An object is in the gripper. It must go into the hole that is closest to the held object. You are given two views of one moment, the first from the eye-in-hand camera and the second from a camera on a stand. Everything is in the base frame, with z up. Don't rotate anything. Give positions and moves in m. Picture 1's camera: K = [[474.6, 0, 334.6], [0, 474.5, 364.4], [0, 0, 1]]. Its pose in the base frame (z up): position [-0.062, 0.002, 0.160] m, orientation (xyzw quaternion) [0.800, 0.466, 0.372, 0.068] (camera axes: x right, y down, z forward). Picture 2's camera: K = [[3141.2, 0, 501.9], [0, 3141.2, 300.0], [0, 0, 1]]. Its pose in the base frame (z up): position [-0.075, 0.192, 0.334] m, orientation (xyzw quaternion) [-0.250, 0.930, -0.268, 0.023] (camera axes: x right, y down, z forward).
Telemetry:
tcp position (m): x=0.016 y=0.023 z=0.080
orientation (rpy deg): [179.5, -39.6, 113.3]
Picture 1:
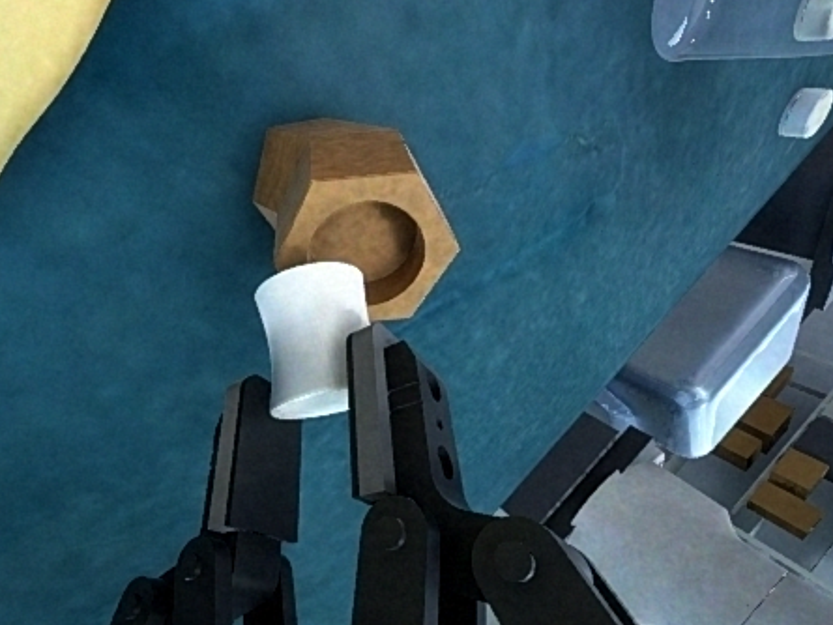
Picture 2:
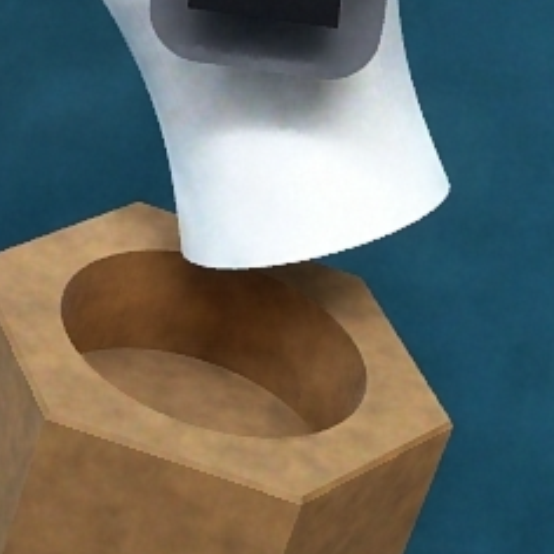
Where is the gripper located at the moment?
x=0.016 y=0.023 z=0.080
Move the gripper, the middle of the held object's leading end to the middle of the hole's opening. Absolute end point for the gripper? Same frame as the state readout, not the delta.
x=0.017 y=0.041 z=0.081
